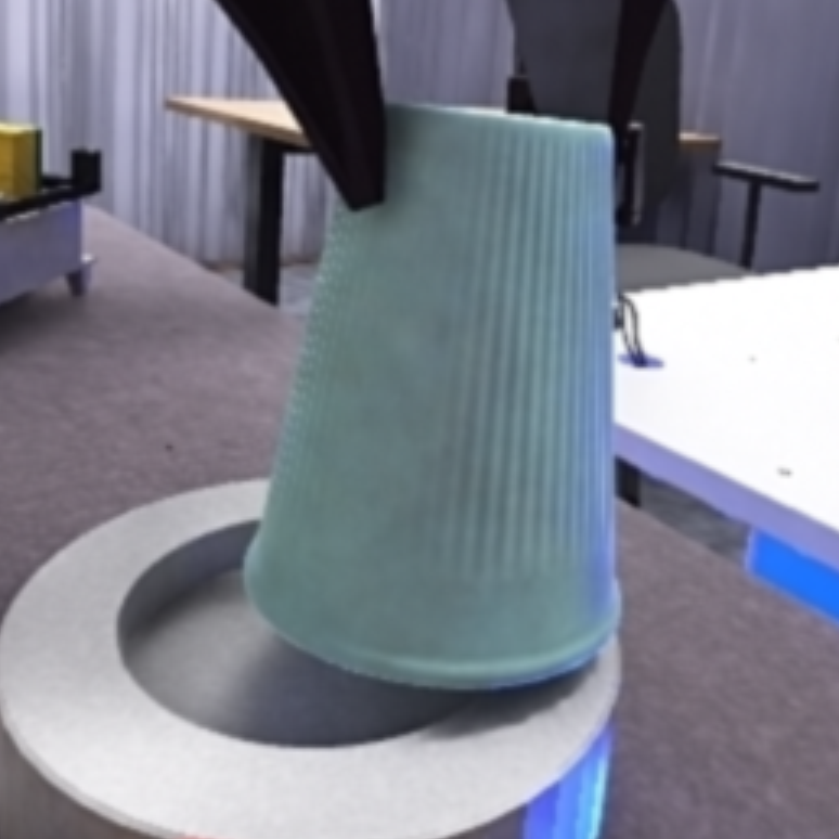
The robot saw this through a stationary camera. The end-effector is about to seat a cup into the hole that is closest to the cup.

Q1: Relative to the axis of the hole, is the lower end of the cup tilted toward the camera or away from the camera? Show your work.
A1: Lower end at (432, 579)
50 mm back along its center line: (456, 367)
If it were straight, that would be at (450, 372)
The difference has a component of 5.7 px away from the camera
At about 1.53 px/mm, that's 5.7 / 1.53 = 3.7 mm
Its back end leans asin(3.7 / 50) = 4° that way, so its lower end points toward the camera
=> Toward

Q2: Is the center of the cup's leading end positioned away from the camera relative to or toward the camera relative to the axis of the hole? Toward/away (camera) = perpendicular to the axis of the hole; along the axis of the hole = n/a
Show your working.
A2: Lower end at (432, 579), hole at (321, 608)
Gap along the axis ≈ 6.0 mm
Pushed straight in, it lands at (430, 603)
Its miss has a component of 11.0 px away from the camera
Scale that way ≈ 2.54 px/mm
Offset = 11.0 / 2.54 = 4.3 mm
=> Away

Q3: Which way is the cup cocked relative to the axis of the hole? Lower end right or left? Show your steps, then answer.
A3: Lower end at (432, 579)
50 mm back along its center line: (456, 367)
If it were straight, that would be at (450, 372)
The difference has a component of 6.8 px right
At about 4.53 px/mm, that's 6.8 / 4.53 = 1.5 mm
Its back end leans asin(1.5 / 50) = 2° that way, so its lower end points left
=> Left
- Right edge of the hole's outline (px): (513, 618)
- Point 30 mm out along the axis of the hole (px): (328, 484)
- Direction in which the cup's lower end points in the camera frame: [-0.11, 0.99, 0.12]
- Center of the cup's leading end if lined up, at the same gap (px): (322, 583)
